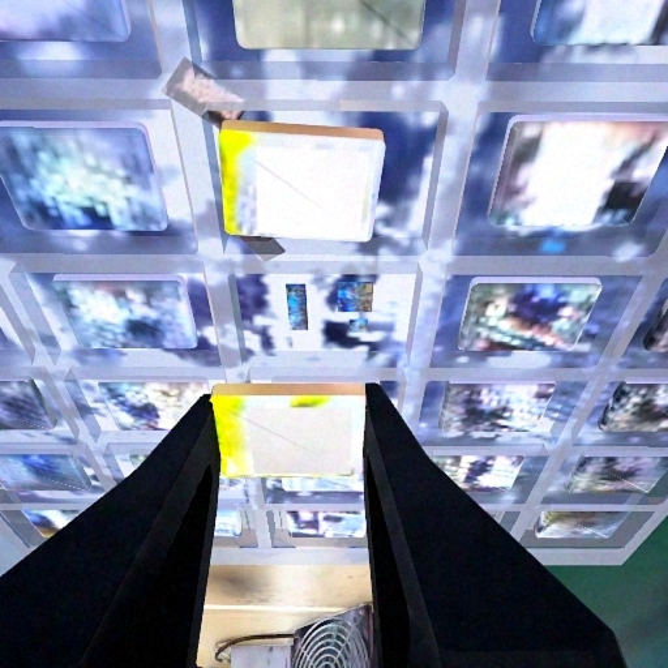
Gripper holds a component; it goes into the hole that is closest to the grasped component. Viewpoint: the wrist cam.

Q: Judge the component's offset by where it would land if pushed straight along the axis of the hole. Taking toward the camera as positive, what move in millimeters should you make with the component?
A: -4.4 mm

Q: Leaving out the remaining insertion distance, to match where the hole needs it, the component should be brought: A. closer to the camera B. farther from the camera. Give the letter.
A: B

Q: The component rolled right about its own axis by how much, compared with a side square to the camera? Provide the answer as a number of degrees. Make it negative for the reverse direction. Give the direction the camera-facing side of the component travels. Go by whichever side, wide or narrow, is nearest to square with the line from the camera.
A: -4

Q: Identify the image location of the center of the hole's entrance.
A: (325, 324)

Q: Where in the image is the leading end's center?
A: (292, 423)

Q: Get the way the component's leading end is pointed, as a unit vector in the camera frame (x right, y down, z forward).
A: [-0.01, -0.65, 0.76]

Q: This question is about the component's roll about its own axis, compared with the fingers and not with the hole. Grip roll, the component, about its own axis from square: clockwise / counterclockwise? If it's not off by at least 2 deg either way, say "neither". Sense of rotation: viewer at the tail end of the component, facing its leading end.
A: neither

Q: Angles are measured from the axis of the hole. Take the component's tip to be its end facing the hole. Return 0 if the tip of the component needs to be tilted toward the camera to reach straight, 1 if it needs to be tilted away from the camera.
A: 0

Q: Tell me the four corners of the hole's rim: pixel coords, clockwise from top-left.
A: (226, 273), (423, 274), (409, 367), (242, 367)

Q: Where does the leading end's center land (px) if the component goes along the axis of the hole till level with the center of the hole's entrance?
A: (297, 312)

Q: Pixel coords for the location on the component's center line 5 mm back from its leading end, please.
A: (291, 440)
